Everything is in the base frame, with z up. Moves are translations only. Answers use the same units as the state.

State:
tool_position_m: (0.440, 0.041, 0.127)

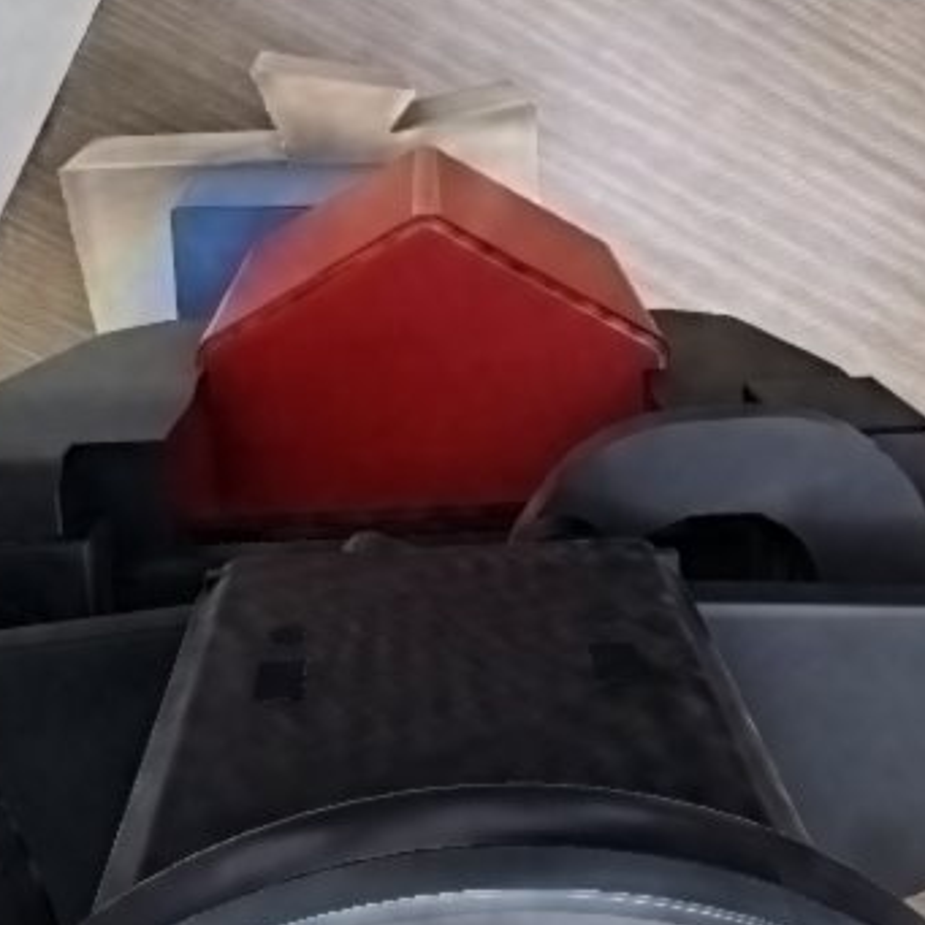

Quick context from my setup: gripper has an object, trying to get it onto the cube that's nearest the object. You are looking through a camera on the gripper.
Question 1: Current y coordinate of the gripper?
0.041 m
